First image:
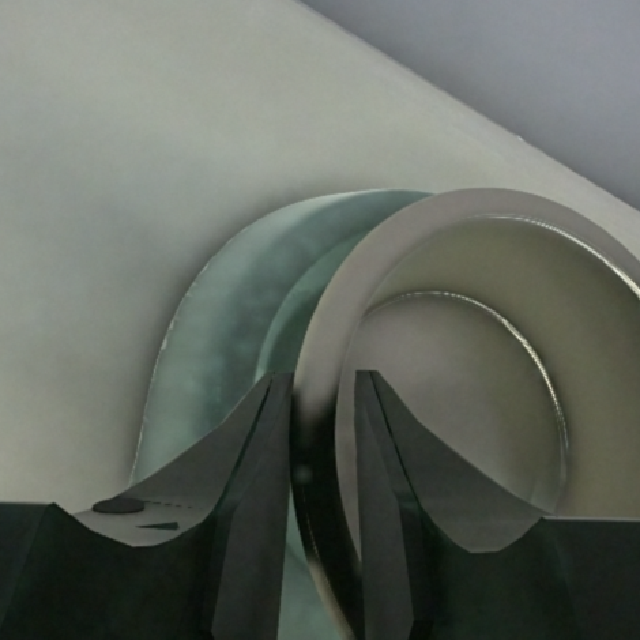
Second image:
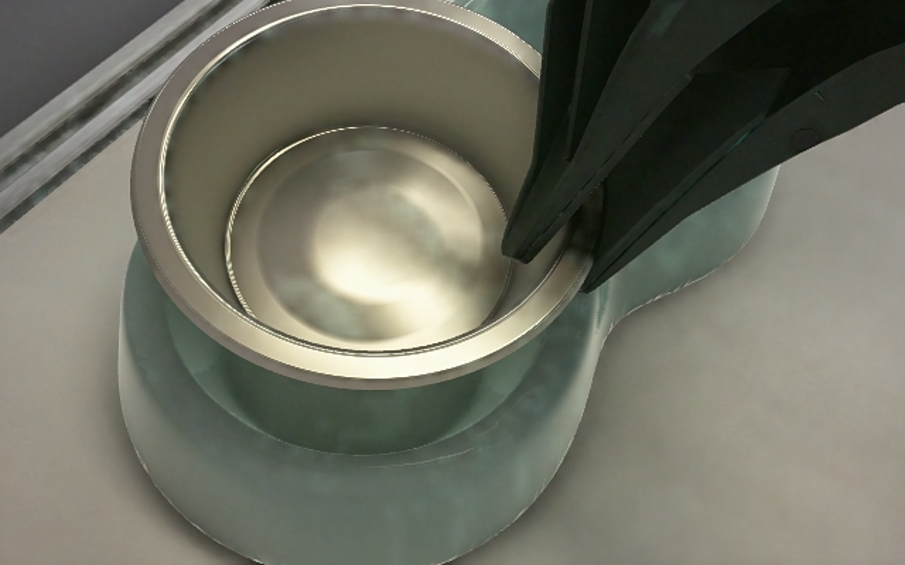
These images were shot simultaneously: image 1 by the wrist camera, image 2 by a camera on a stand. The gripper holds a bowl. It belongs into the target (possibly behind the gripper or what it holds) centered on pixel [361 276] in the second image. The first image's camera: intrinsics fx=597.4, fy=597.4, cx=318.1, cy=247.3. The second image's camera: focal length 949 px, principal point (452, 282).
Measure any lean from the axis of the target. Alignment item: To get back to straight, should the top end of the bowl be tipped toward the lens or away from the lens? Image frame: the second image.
The top end should be tipped 7° away from the lens.
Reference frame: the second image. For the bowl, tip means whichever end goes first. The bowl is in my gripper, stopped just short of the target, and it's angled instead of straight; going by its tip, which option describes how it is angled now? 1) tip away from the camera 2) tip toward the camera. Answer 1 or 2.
1
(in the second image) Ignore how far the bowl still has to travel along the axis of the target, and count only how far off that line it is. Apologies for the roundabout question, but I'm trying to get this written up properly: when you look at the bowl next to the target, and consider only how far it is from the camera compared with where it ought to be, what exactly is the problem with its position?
It's too far from the camera
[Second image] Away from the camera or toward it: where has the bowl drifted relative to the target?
Away from it
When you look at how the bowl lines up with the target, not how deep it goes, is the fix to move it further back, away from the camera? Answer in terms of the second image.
No
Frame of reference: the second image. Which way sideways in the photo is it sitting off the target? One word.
right
